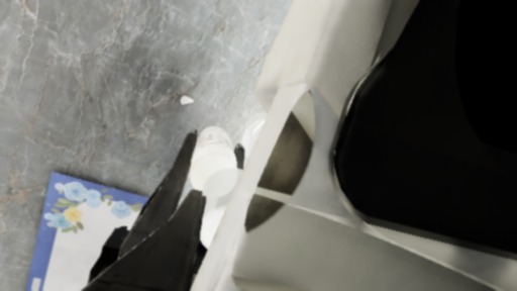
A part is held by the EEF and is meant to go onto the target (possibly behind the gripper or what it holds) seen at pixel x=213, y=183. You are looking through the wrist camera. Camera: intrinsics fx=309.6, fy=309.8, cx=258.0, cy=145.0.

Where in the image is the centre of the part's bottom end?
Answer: (230,191)

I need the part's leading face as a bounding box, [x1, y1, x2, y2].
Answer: [202, 167, 257, 214]

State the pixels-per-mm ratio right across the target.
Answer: 2.1

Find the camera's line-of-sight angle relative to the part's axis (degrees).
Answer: 33 degrees

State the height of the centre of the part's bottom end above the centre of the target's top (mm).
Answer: 5.8 mm

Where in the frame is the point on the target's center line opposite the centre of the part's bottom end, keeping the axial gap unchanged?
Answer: (213,189)

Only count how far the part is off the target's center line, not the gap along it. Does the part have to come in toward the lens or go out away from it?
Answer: in

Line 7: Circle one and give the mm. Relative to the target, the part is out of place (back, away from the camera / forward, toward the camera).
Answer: Back, away from the camera, 1.1 mm

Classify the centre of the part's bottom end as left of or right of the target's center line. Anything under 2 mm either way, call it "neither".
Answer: Right

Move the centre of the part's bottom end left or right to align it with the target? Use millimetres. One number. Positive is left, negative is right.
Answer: 7.9
